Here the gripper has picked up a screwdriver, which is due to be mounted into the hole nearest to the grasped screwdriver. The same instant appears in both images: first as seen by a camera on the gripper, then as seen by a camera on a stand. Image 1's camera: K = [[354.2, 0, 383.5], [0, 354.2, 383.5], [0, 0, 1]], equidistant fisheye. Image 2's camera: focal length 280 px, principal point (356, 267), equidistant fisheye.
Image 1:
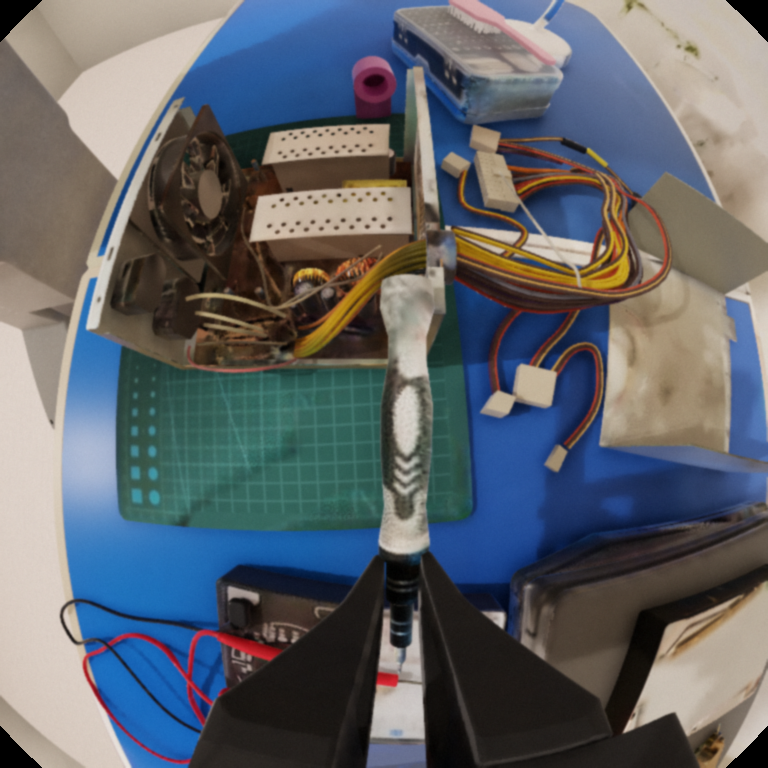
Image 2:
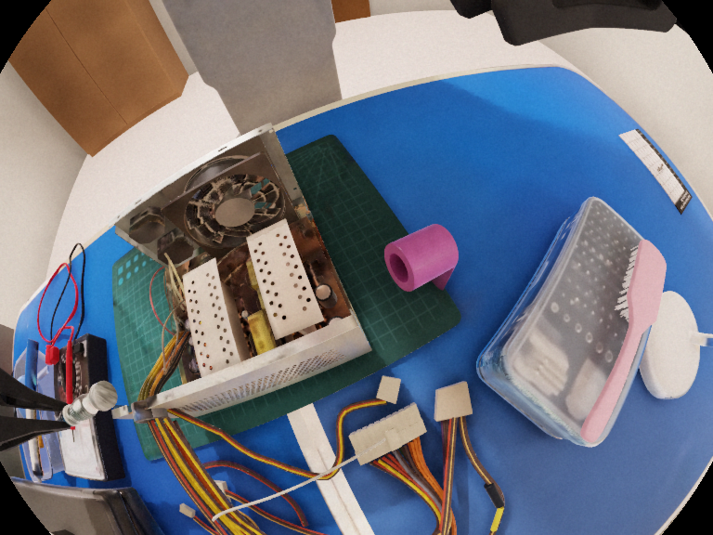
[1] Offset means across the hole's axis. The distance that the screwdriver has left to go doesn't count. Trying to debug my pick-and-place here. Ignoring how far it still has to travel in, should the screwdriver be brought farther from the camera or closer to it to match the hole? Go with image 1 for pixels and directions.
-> Farther
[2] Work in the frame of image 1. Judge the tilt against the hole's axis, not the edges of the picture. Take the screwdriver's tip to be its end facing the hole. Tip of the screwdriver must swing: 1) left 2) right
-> 1
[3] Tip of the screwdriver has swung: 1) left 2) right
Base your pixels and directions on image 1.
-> 2
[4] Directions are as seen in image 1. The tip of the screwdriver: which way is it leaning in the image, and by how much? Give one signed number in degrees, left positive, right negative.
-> -10°
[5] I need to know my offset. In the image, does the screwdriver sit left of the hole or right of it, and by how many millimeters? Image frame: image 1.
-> Left of it, 3.8 mm
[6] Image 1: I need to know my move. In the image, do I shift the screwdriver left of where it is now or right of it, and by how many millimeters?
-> Right of it, 3.8 mm
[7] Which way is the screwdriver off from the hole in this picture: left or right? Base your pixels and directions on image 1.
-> left
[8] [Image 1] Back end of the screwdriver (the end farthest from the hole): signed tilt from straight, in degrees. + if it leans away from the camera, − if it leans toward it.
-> 22°
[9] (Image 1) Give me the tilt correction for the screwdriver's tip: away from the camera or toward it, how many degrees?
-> Away from the camera, 22°
